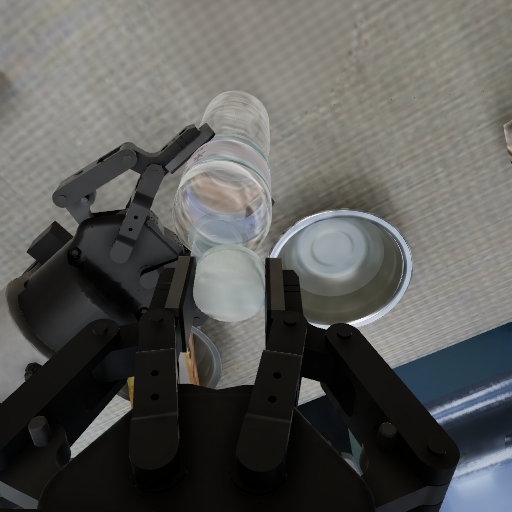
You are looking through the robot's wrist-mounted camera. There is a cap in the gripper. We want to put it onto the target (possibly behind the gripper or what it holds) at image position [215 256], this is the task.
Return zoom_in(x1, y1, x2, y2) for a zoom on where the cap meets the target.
zoom_in(130, 140, 300, 310)
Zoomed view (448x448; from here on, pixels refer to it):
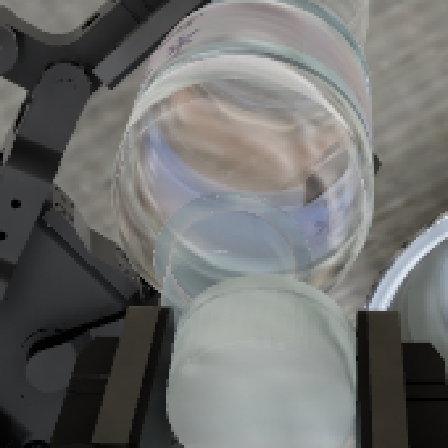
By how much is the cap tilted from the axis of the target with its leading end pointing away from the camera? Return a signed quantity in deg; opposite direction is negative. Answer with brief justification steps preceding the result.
Leading end at (266, 349)
10 mm back along its center line: (261, 388)
If it were straight, that would be at (262, 384)
The difference has a component of 4.4 px away from the camera
At about 5.07 px/mm, that's 4.4 / 5.07 = 0.9 mm
Its tail end leans asin(0.9 / 10) = 5° that way, so its leading end points towards the camera
So: -5
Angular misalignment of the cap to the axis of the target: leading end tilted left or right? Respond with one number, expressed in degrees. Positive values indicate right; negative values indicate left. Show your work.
Leading end at (266, 349)
10 mm back along its center line: (261, 388)
If it were straight, that would be at (262, 384)
The difference has a component of 0.4 px left
At about 6.28 px/mm, that's 0.4 / 6.28 = 0.1 mm
Its tail end leans asin(0.1 / 10) = 1° that way, so its leading end points right
So: 1
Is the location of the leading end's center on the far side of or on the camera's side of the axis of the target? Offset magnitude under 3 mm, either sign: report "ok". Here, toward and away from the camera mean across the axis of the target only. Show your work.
Leading end at (266, 349), target at (225, 307)
Gap along the axis ≈ 30.6 mm
Pushed straight on, it lands at (274, 255)
Its miss has a component of 58.1 px towards the camera
Scale that way ≈ 4.53 px/mm
Offset = 58.1 / 4.53 = 12.8 mm
So: camera's side
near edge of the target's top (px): (232, 250)
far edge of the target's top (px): (220, 361)
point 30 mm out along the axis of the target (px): (212, 402)
